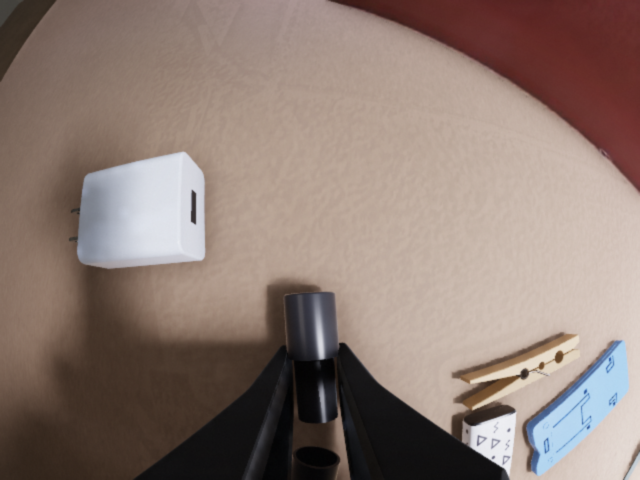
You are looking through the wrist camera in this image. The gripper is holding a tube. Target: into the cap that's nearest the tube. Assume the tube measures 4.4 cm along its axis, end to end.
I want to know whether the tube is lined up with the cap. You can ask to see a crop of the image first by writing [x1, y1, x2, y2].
[200, 180, 500, 480]
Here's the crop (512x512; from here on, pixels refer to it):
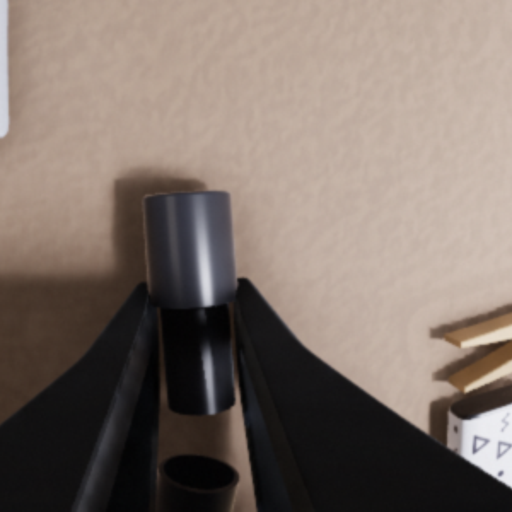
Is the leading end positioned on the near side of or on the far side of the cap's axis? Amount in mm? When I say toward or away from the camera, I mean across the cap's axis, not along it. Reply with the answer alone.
2.7 mm to the near side
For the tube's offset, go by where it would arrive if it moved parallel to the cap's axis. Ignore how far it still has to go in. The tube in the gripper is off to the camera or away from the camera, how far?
To the camera, 2.7 mm.
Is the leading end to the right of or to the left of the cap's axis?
left
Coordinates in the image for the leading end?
(201, 403)
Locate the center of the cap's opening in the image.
(199, 471)
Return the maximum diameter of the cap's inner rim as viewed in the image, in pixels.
72
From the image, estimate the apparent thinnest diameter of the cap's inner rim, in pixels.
33
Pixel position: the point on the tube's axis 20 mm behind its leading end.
(194, 310)
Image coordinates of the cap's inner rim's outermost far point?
(201, 455)
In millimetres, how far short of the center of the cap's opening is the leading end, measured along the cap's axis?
18.1 mm
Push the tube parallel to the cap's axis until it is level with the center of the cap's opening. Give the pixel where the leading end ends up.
(188, 475)
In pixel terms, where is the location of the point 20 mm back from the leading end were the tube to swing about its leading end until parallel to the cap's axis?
(216, 312)
